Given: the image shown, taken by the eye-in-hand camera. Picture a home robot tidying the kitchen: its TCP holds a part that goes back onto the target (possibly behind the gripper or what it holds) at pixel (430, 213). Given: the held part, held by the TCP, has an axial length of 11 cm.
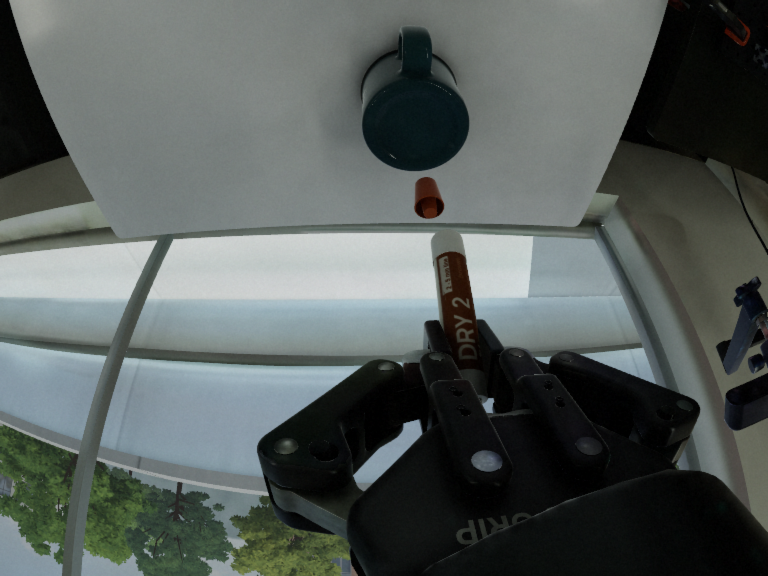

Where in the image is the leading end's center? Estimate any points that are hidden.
(446, 240)
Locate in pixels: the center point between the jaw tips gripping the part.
(453, 339)
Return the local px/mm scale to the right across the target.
1.6
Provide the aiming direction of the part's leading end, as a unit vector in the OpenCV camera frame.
[0.00, -0.79, 0.61]
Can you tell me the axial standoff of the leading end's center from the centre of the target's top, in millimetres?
28.5 mm
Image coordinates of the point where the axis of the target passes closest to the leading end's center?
(435, 246)
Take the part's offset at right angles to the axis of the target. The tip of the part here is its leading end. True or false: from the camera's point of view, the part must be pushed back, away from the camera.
True
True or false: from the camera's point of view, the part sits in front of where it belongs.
True
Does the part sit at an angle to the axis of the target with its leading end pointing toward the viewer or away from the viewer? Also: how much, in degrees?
away, 1 deg
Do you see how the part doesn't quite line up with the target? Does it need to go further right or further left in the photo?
It needs to go further left.
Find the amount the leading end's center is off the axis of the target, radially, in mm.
7.5 mm
